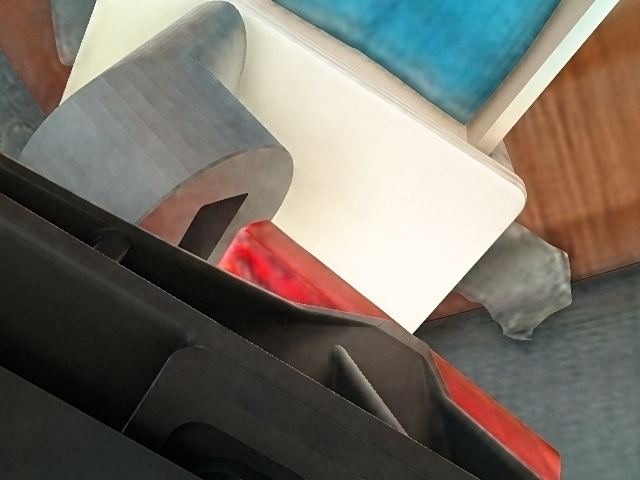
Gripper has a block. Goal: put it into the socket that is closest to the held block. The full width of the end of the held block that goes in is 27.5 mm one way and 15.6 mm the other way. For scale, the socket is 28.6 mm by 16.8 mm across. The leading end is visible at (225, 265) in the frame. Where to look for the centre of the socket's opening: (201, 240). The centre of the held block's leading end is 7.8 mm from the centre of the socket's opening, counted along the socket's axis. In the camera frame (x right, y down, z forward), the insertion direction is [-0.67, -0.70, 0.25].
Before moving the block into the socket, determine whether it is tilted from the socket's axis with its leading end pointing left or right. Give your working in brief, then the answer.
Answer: Leading end at (225, 265)
10 mm back along its center line: (256, 291)
If it were straight, that would be at (251, 295)
The difference has a component of 6.3 px right
At about 4.27 px/mm, that's 6.3 / 4.27 = 1.5 mm
Its rear end leans asin(1.5 / 10) = 9° that way, so its leading end points left
Final answer: left
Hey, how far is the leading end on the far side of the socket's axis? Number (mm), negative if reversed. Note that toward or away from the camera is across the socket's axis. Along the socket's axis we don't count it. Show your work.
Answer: Leading end at (225, 265), socket at (201, 240)
Gap along the axis ≈ 7.8 mm
Pushed straight in, it lands at (204, 242)
Its miss has a component of 3.8 px away from the camera
Scale that way ≈ 1.51 px/mm
Offset = 3.8 / 1.51 = 2.5 mm
Final answer: 2.5
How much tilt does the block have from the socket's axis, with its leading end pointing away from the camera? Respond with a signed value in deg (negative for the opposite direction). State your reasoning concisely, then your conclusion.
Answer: Leading end at (225, 265)
10 mm back along its center line: (256, 291)
If it were straight, that would be at (251, 295)
The difference has a component of 0.7 px away from the camera
At about 1.09 px/mm, that's 0.7 / 1.09 = 0.6 mm
Its rear end leans asin(0.6 / 10) = 3° that way, so its leading end points towards the camera
Final answer: -3
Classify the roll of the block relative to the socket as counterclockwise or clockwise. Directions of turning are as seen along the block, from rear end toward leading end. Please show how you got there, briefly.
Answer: Across its leading end, its midline runs from (197, 307) to (253, 220)
Matched to the socket, that would run from (204, 303) to (247, 223)
So it's rolled about 12° clockwise
Final answer: clockwise
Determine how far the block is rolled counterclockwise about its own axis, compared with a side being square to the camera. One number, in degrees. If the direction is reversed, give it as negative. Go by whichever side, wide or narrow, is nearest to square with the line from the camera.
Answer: 27
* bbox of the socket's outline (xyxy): [152, 191, 250, 289]
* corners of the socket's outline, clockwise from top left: (200, 205), (250, 191), (201, 269), (152, 289)
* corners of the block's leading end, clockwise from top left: (238, 225), (267, 216), (213, 299), (180, 316)
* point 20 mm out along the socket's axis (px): (254, 301)
